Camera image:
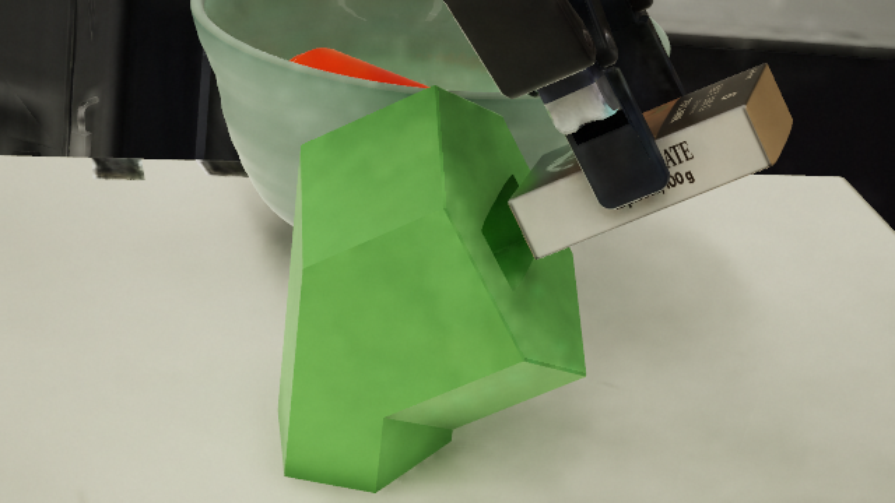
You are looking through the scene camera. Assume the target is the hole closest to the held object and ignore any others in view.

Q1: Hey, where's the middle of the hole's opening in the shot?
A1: [513, 232]
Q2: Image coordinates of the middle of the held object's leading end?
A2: [539, 208]
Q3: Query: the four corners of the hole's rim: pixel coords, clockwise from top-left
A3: [511, 171], [544, 236], [515, 296], [479, 227]
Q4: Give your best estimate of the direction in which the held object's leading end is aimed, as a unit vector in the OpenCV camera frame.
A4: [-0.87, 0.35, 0.34]
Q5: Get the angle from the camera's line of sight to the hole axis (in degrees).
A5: 72 degrees
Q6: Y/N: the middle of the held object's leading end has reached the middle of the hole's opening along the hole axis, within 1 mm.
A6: no
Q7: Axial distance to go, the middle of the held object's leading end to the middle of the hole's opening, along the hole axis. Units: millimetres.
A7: 12.3 mm
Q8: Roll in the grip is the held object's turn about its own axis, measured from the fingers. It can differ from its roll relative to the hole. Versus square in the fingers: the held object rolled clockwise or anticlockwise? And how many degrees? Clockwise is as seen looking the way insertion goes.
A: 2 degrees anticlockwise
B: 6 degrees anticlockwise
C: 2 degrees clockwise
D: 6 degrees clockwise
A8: C
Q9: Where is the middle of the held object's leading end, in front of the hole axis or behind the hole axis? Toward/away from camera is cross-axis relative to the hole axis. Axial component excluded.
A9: in front
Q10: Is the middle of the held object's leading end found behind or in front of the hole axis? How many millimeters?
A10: in front, 6.8 mm
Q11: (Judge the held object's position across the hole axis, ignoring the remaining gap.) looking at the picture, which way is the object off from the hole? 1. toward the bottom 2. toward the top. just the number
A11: 2
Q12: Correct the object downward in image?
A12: Yes
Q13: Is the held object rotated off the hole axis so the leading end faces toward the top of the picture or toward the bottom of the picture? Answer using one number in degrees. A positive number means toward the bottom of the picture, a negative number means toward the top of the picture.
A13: -1
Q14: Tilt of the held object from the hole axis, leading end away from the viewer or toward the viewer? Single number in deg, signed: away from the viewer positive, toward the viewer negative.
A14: 0
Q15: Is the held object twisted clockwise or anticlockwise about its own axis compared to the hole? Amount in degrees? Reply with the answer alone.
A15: clockwise, 3 degrees
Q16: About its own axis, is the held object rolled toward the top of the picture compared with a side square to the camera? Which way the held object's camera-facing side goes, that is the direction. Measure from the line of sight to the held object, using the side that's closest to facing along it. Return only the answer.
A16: no
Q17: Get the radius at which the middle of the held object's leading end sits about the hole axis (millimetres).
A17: 7.6 mm
